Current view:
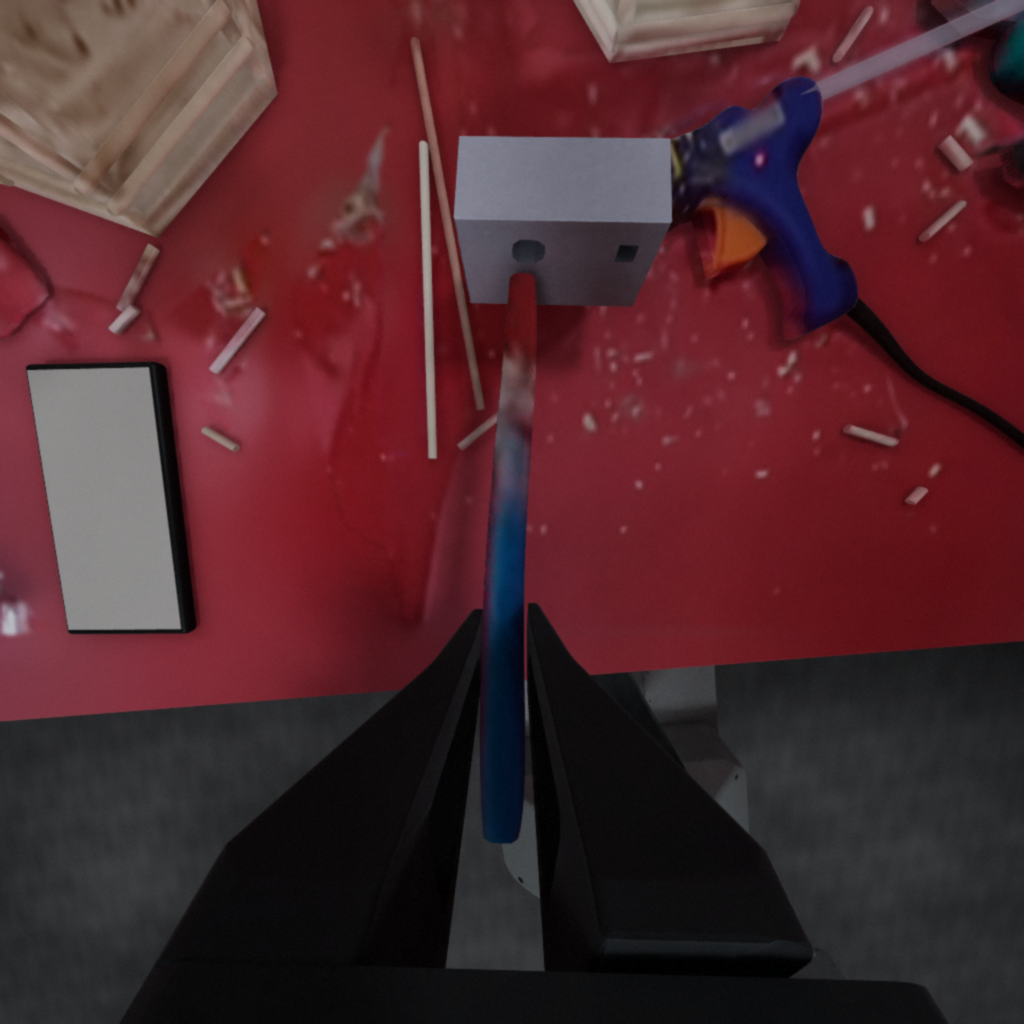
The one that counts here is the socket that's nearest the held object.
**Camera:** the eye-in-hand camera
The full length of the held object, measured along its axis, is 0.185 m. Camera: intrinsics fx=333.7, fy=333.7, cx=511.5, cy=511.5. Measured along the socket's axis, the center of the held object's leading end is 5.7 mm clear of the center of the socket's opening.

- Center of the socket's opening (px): (528, 252)
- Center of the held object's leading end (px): (522, 281)
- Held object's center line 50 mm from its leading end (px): (516, 409)
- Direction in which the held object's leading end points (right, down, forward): [0.04, -0.99, 0.13]
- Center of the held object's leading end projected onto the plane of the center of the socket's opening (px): (522, 267)

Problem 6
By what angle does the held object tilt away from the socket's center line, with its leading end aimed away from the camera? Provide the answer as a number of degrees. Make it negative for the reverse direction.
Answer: 0

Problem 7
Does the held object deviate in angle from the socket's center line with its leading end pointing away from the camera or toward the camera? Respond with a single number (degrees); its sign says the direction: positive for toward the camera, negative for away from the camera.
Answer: 0

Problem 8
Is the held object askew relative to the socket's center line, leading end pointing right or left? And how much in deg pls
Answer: 0°

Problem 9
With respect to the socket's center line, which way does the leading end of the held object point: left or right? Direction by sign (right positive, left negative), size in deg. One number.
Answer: 0

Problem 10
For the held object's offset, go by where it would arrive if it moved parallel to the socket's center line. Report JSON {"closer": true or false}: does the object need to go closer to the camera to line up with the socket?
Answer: {"closer": true}

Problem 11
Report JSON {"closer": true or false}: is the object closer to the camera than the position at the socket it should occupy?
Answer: {"closer": false}
